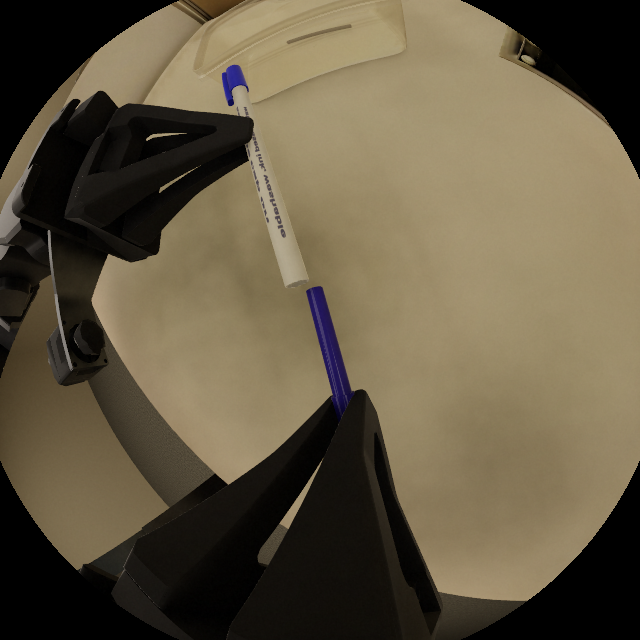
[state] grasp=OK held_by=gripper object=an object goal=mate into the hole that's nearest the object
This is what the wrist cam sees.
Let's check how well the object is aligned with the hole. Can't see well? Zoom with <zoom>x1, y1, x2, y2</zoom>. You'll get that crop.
<zoom>230, 260, 360, 390</zoom>
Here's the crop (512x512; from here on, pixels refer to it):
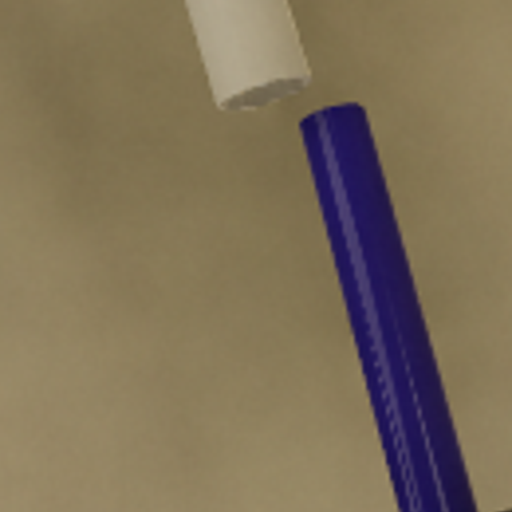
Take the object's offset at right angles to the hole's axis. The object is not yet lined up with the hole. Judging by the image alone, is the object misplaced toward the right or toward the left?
Toward the right
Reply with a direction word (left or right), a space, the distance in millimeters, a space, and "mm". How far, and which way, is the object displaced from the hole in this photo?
right 4.8 mm
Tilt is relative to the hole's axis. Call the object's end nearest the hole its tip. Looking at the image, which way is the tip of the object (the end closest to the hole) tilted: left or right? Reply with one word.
right
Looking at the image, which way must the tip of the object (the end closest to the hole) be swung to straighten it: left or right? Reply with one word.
left
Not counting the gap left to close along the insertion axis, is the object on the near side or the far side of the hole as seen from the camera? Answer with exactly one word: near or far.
far
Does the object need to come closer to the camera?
Yes.
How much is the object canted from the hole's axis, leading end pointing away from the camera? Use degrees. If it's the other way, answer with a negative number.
8
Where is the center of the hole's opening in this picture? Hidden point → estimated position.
x=265, y=94
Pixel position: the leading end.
x=332, y=117
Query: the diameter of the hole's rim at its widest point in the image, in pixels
82 px
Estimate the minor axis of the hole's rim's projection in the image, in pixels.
18 px
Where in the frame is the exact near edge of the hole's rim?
x=261, y=85
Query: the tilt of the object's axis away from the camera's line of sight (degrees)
72°
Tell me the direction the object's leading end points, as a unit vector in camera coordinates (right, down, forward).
[-0.25, -0.95, 0.19]
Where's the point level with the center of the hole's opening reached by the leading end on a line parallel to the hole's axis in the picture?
x=322, y=87
